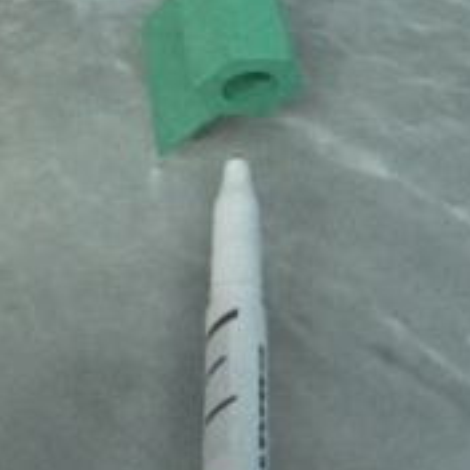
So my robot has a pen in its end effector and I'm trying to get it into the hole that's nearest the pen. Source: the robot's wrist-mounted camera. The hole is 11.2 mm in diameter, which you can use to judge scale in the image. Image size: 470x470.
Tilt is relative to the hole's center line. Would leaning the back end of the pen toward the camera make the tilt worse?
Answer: Yes

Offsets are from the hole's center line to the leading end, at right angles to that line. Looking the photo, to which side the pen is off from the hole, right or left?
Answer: Left

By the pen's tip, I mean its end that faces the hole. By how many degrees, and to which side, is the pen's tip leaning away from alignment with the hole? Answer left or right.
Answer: 9 degrees, right

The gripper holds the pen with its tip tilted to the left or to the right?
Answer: The tip is tilted to the right.

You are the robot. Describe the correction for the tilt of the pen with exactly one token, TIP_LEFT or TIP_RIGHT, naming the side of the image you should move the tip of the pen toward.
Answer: TIP_LEFT
